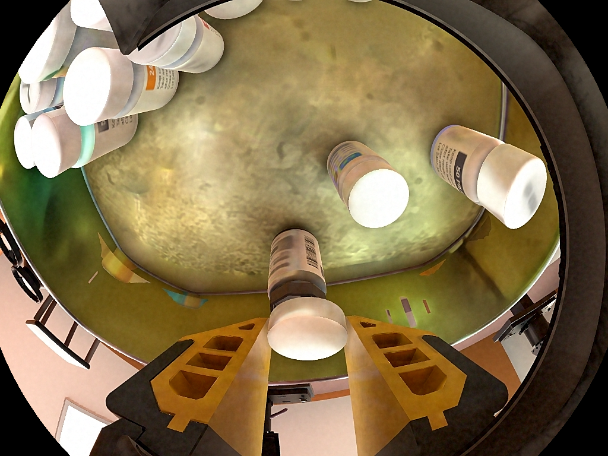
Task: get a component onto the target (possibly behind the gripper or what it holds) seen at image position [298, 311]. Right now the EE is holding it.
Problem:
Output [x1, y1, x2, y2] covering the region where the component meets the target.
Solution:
[230, 240, 370, 380]
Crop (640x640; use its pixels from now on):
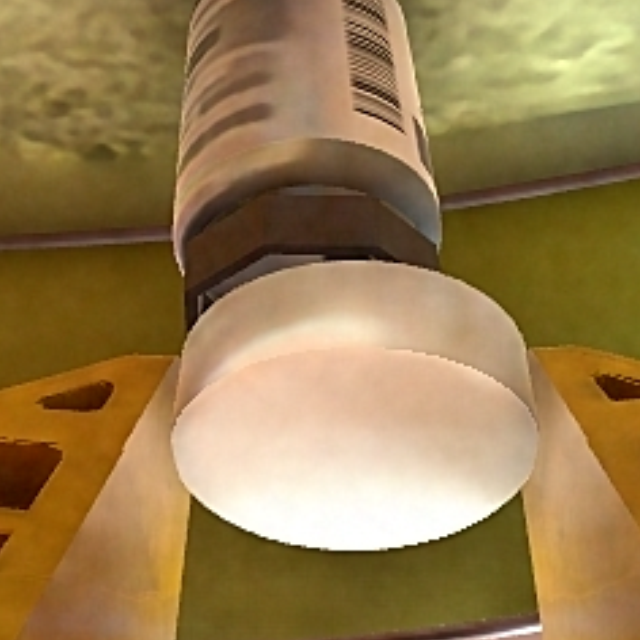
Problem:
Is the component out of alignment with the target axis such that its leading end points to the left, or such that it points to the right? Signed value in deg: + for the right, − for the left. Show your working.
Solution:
Leading end at (354, 376)
10 mm back along its center line: (355, 460)
If it were straight, that would be at (362, 465)
The difference has a component of 6.7 px to the left
At about 11.21 px/mm, that's 6.7 / 11.21 = 0.6 mm
Its tail end leans asin(0.6 / 10) = 3° that way, so its leading end points to the right
Answer: +3
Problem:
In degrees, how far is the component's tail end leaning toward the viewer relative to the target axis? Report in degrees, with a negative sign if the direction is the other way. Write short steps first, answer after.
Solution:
Leading end at (354, 376)
10 mm back along its center line: (355, 460)
If it were straight, that would be at (362, 465)
The difference has a component of 5.1 px toward the viewer
At about 5.05 px/mm, that's 5.1 / 5.05 = 1.0 mm
Its tail end leans asin(1.0 / 10) = 6° that way, so its leading end points away from the viewer
Answer: +6
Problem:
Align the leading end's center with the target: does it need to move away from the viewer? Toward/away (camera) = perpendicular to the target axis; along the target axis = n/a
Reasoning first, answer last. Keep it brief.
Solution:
Leading end at (354, 376), target at (312, 325)
Gap along the axis ≈ 7.9 mm
Pushed straight on, it lands at (348, 312)
Its miss has a component of 10.7 px toward the viewer
Scale that way ≈ 5.7 px/mm
Offset = 10.7 / 5.7 = 1.9 mm
Answer: yes
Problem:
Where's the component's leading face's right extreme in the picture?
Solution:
(526, 367)
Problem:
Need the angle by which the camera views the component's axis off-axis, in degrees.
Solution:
51
